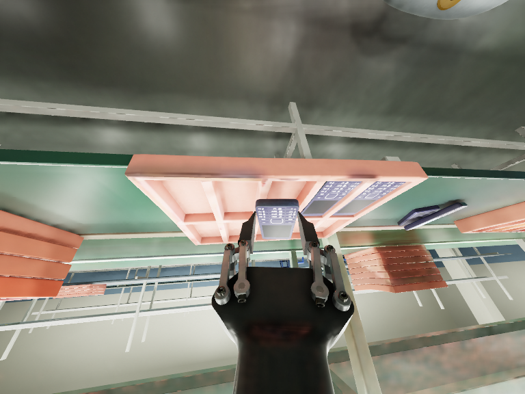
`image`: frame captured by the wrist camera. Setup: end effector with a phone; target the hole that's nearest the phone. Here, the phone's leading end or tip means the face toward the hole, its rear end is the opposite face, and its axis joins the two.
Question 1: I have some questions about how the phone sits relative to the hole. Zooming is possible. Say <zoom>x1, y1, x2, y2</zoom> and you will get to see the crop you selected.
<zoom>220, 150, 340, 270</zoom>
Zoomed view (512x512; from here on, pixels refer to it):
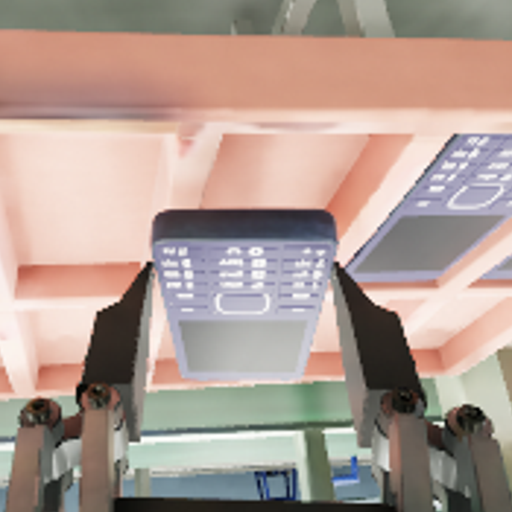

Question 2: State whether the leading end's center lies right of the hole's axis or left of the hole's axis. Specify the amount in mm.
Left, 13.4 mm

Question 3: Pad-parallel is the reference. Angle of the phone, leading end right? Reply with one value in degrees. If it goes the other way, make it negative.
0.1

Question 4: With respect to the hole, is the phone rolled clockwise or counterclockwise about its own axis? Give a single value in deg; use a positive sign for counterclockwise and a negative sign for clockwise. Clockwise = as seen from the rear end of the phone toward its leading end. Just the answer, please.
11.1

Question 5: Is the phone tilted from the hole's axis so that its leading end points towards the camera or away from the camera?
Away

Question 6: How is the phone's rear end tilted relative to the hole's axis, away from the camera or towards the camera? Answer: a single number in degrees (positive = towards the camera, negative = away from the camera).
4.3

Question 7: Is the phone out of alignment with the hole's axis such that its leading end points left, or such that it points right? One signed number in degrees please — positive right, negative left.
5.5

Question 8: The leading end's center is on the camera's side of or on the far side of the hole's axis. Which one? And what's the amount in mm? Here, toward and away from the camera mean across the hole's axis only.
Unclear from this view: somewhere between 6.0 mm to the camera's side and 6.0 mm to the far side. A closer look or another angle would help.
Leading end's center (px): (241, 294)
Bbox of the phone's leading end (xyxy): [157, 203, 330, 352]
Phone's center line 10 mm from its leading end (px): (242, 318)
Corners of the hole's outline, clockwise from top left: (219, 131), (420, 133), (297, 294), (170, 297)
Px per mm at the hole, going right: 2.5
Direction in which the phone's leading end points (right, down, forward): [0.03, -0.85, 0.53]
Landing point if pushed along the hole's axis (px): (234, 235)
